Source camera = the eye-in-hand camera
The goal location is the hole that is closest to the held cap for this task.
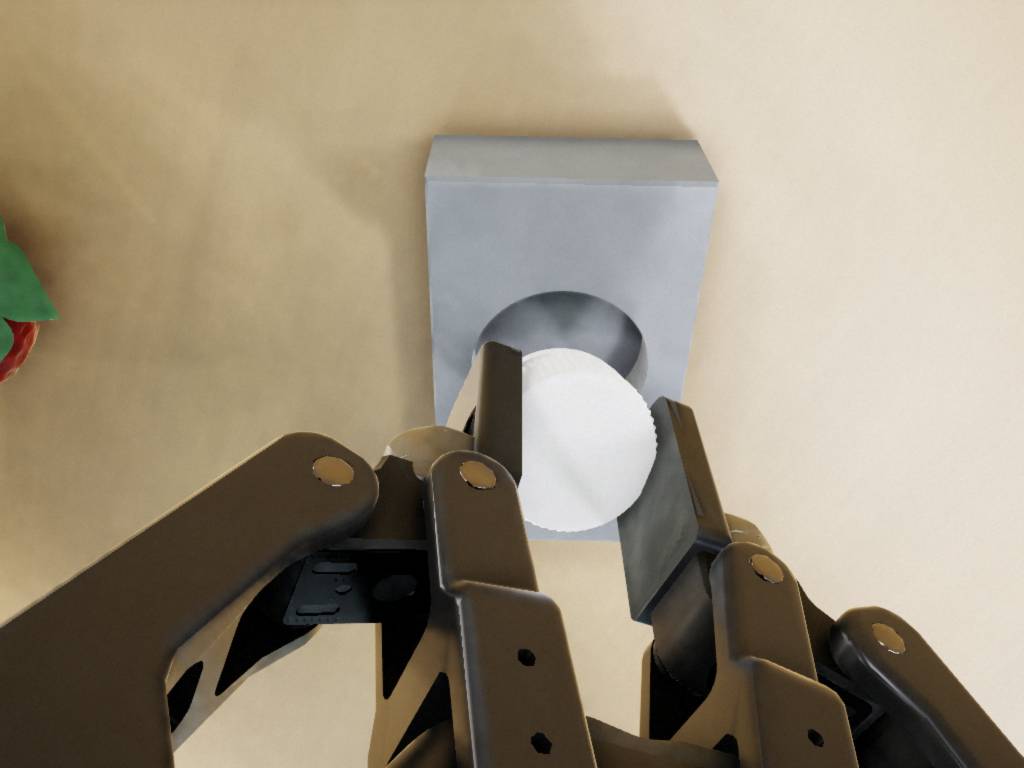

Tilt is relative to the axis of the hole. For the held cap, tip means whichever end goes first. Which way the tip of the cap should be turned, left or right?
It should be turned to the right.
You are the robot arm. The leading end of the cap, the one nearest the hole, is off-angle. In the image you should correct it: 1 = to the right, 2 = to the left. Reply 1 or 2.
1
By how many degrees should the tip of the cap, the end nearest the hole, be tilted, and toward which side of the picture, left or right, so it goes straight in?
11° to the right
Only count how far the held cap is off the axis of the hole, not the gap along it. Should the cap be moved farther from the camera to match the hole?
No
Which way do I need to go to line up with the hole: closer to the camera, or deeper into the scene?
Closer to the camera.
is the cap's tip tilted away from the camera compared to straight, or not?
yes
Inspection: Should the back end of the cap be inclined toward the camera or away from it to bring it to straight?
The back end should be inclined 22° away from the camera.
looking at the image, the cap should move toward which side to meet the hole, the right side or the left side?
the right side
